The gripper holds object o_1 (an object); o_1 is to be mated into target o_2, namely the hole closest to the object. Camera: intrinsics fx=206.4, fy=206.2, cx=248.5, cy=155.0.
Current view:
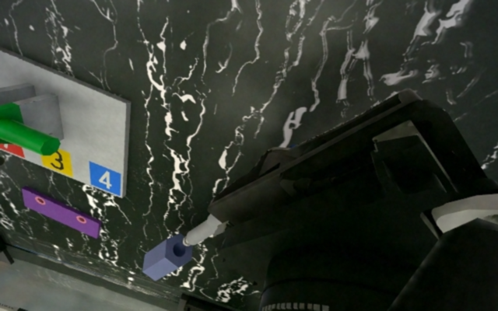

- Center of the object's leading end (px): (185, 242)
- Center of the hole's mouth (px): (179, 249)
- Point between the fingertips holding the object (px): (296, 164)
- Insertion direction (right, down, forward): [-0.70, 0.55, 0.46]
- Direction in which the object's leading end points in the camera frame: [-0.69, 0.54, 0.48]
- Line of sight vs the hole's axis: 35°
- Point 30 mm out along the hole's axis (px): (193, 240)
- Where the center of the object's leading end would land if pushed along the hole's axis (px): (177, 247)
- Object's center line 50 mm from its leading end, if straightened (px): (212, 225)
